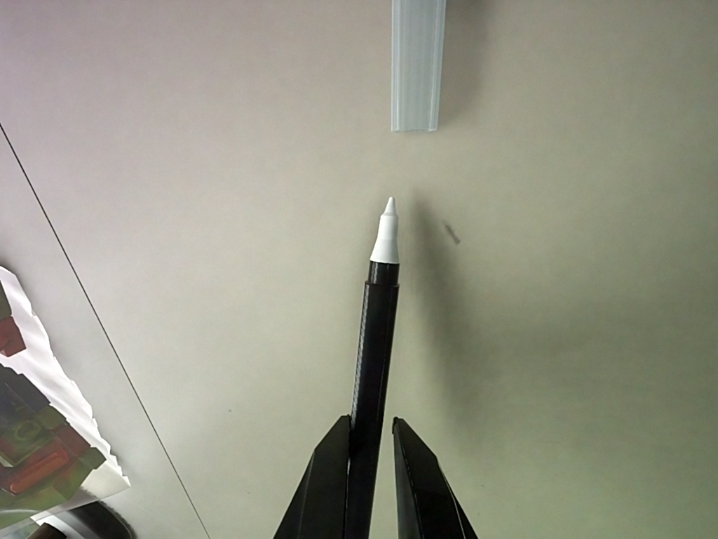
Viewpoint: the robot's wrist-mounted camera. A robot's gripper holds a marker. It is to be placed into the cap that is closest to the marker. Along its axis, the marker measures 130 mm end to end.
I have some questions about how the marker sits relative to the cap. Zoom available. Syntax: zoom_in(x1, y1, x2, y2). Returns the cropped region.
zoom_in(270, 100, 510, 340)
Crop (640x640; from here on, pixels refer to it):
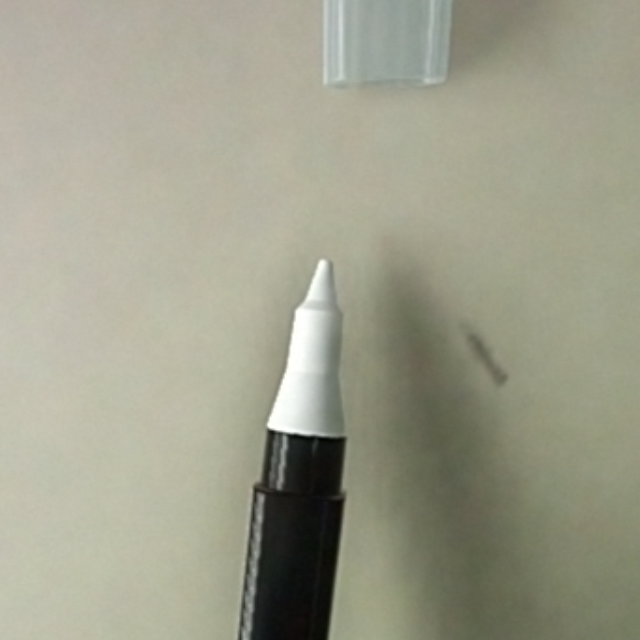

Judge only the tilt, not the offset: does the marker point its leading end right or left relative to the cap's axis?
right

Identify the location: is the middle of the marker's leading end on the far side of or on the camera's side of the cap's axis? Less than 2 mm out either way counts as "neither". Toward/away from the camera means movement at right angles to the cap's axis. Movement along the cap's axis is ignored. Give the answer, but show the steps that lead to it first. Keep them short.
Leading end at (326, 257), cap at (385, 83)
Gap along the axis ≈ 14.8 mm
Pushed straight in, it lands at (327, 88)
Its miss has a component of 0.2 px away from the camera
Scale that way ≈ 1.03 px/mm
Offset = 0.2 / 1.03 = 0.2 mm
So: neither

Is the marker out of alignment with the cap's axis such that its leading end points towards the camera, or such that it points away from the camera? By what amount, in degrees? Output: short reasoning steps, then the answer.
If it were straight, the marker would be seen about 98° from end-on
It's seen about 81° from end-on
Its rear end leans 98 - 81 = 17° towards the camera, so its leading end points away from the camera
So: 17 degrees away
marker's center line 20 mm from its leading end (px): (304, 455)
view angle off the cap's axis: 85 degrees
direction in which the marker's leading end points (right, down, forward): [0.10, -0.99, -0.14]
